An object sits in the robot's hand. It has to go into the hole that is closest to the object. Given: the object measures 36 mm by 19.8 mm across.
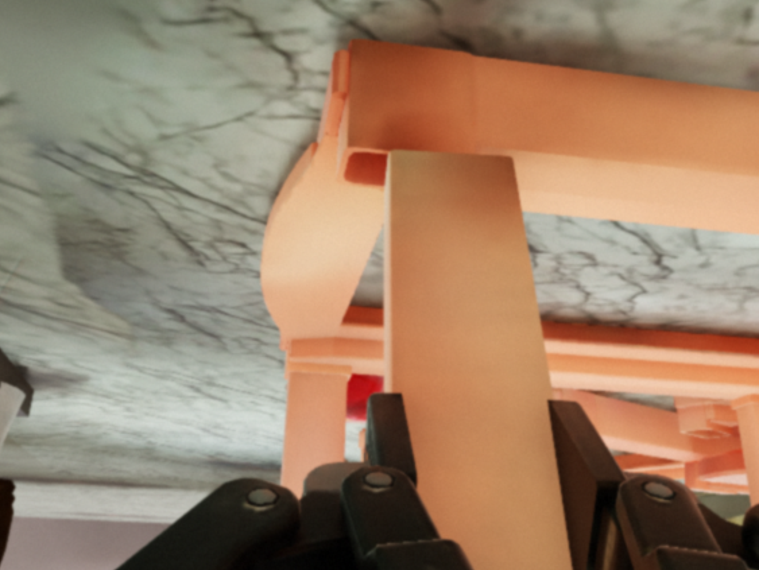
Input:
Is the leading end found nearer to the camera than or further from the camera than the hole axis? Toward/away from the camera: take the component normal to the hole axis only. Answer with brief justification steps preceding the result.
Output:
Leading end at (447, 178), hole at (404, 172)
Gap along the axis ≈ 8.4 mm
Pushed straight in, it lands at (446, 153)
Its miss has a component of 18.5 px nearer to the camera
Scale that way ≈ 1.65 px/mm
Offset = 18.5 / 1.65 = 11.2 mm
Answer: Nearer
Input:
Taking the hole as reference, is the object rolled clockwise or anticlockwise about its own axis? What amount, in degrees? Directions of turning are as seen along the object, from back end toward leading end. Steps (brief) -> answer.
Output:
Across its leading end, its midline runs from (385, 175) to (508, 182)
Matched to the hole, that would run from (386, 170) to (506, 186)
So it's rolled about 6° anticlockwise
Answer: Anticlockwise, 6°
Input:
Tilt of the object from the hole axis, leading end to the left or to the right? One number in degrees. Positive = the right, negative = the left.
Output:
-2
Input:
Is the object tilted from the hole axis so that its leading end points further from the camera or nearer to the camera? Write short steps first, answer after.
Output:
If it were straight, the object would be seen about 61° from end-on
It's seen about 42° from end-on
Its back end leans 61 - 42 = 19° nearer to the camera, so its leading end points further from the camera
Answer: Further
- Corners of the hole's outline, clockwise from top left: (350, 149), (470, 162), (452, 193), (341, 182)
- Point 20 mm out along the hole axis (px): (403, 230)
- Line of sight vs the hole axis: 61°
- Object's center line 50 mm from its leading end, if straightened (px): (449, 343)
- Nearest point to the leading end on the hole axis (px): (403, 196)
